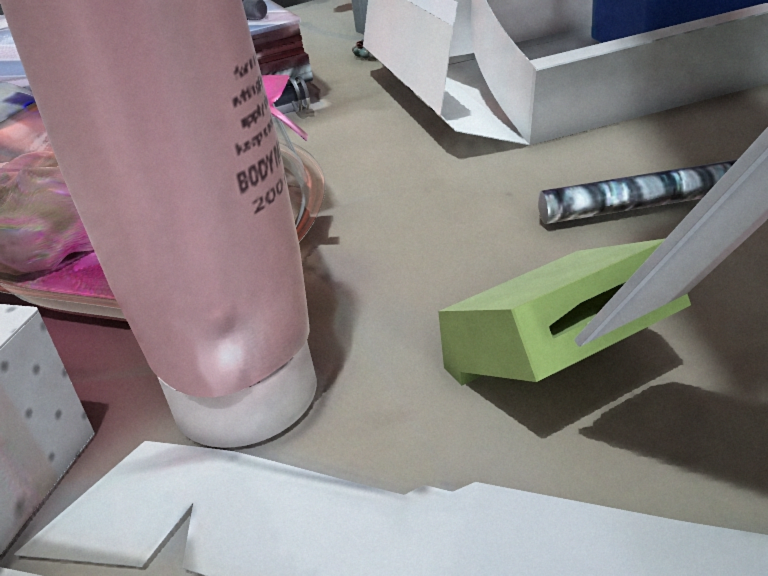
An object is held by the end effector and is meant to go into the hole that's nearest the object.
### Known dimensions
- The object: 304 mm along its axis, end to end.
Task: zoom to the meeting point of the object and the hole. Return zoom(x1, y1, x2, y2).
zoom(398, 90, 768, 460)
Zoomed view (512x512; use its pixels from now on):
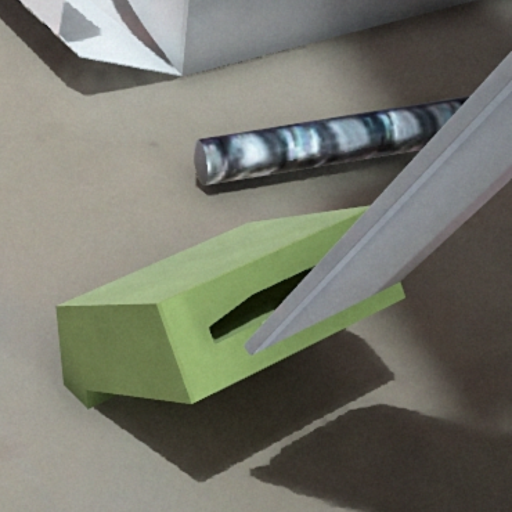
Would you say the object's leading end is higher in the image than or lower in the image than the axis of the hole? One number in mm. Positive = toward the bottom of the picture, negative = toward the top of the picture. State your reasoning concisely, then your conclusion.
Leading end at [321, 309], hole at [287, 293]
Gap along the axis ≈ 10.5 mm
Pushed straight in, it lands at [280, 310]
Its miss has a component of 16.3 px toward the bottom of the picture
Scale that way ≈ 6.02 px/mm
Offset = 16.3 / 6.02 = 2.7 mm
So: 2.7
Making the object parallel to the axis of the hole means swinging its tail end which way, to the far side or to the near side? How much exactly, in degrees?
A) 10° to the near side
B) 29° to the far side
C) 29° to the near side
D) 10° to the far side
D
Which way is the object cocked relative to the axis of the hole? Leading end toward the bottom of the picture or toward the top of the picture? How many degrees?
26° down
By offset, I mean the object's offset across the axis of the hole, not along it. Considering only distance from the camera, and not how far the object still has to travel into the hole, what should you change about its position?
Move it farther from the camera
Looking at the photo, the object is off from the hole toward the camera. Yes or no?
Yes
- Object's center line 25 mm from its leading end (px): [400, 230]
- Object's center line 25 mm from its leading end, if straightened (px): [441, 308]
